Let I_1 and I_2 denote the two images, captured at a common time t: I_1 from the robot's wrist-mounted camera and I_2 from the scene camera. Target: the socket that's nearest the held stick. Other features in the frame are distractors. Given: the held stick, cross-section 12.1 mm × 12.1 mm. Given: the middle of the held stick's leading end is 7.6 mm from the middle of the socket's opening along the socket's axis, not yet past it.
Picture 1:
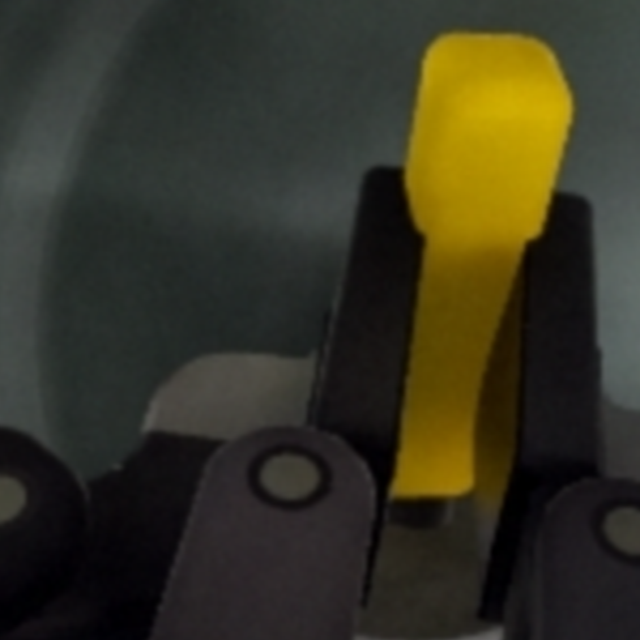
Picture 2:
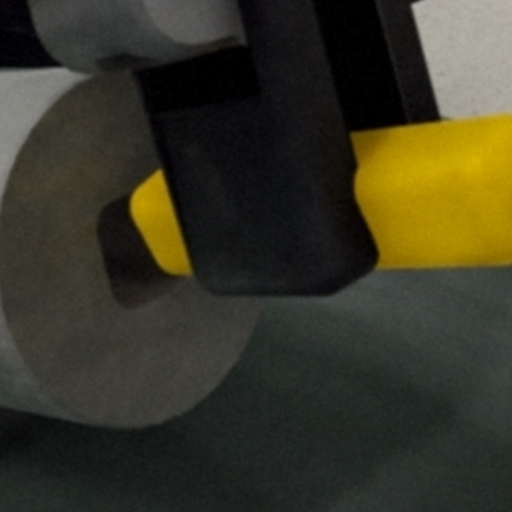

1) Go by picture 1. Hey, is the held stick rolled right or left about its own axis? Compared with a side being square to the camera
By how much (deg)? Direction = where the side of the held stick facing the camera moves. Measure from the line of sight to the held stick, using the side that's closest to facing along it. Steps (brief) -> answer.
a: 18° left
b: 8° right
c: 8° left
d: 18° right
Across its leading end, its midline runs from (366, 465) to (466, 463)
Square to the camera, that would run from (367, 453) to (466, 475)
So it's rolled about 18° right
=> d
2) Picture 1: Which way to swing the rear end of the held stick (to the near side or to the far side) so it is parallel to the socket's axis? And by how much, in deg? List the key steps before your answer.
If it were straight, the held stick would be seen about 46° from end-on
It's seen about 42° from end-on
Its rear end leans 46 - 42 = 4° to the near side, so its leading end points to the far side
=> 4° to the far side
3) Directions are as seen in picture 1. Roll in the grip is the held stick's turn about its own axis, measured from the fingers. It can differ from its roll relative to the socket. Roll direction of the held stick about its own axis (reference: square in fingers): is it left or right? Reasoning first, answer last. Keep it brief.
Across its leading end, its midline runs from (366, 465) to (466, 463)
Square in the fingers, that would run from (366, 455) to (466, 472)
So it's rolled about 14° right
=> right
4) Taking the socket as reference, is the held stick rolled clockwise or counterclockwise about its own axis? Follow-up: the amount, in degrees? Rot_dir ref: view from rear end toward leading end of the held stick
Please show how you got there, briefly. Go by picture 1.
Across its leading end, its midline runs from (366, 465) to (466, 463)
Matched to the socket, that would run from (366, 455) to (466, 473)
So it's rolled about 14° counterclockwise
=> 14° counterclockwise
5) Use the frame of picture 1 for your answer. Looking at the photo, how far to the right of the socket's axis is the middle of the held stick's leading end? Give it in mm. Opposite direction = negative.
2.0
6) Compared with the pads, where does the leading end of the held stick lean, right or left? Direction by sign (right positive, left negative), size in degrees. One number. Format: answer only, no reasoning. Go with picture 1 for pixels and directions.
0
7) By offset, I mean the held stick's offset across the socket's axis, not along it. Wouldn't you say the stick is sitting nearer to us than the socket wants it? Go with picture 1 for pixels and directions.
Yes
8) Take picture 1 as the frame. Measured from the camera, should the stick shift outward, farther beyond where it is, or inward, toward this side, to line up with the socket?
Outward
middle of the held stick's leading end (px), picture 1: (416, 464)
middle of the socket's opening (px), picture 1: (396, 479)
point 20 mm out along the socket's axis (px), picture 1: (421, 347)
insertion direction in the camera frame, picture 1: [-0.15, 0.84, 0.52]
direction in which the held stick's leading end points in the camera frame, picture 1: [-0.15, 0.80, 0.58]
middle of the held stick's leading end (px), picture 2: (167, 214)
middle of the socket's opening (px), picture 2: (146, 245)
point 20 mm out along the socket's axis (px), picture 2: (258, 251)
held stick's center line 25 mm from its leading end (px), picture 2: (316, 203)
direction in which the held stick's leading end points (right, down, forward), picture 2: [-0.69, 0.07, 0.72]
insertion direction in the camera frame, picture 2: [-0.71, 0.00, 0.70]
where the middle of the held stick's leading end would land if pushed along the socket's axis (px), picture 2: (126, 213)
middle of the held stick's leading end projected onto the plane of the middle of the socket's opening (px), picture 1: (406, 512)
